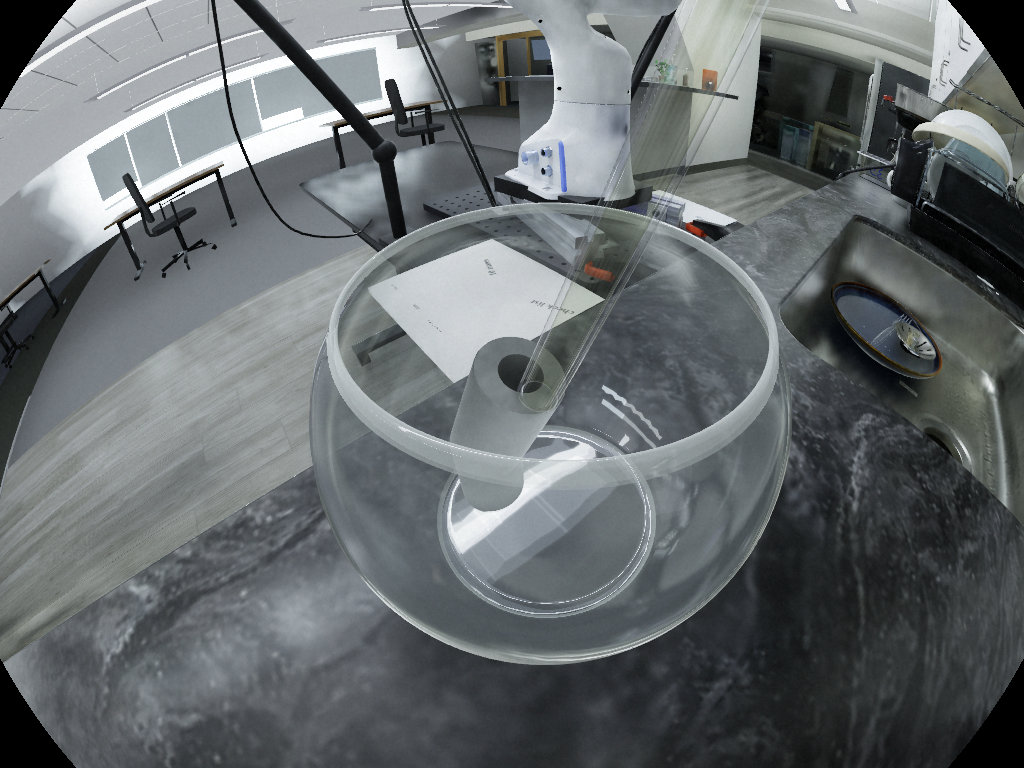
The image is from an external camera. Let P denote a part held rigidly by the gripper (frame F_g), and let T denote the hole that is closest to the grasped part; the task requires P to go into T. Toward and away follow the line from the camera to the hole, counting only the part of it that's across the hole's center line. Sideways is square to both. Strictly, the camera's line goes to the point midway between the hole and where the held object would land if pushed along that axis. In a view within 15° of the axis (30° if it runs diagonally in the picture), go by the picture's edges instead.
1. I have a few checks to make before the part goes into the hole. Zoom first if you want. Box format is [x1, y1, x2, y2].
[400, 310, 610, 520]
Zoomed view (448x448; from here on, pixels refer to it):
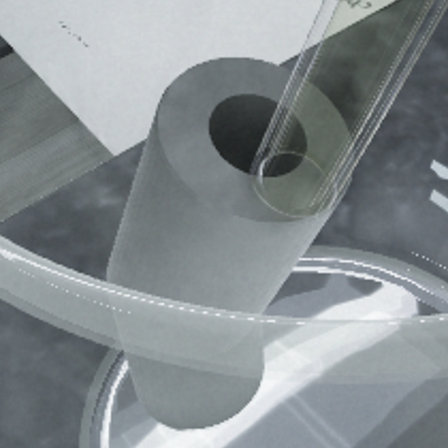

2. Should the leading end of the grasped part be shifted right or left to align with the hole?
Left

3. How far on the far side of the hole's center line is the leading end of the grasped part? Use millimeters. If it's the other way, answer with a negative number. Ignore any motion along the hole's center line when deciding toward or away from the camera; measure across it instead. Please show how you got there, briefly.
Leading end at (293, 181), hole at (258, 134)
Gap along the axis ≈ 1.2 mm
Pushed straight in, it lands at (290, 187)
Its miss has a component of 31.6 px toward the camera
Scale that way ≈ 6.63 px/mm
Offset = 31.6 / 6.63 = 4.8 mm
Answer: -4.8

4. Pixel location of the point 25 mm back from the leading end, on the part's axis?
(373, 24)

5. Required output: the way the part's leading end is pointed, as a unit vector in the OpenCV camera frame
[-0.25, 0.60, 0.76]

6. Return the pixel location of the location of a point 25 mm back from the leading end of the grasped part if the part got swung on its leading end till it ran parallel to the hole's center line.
(379, 31)
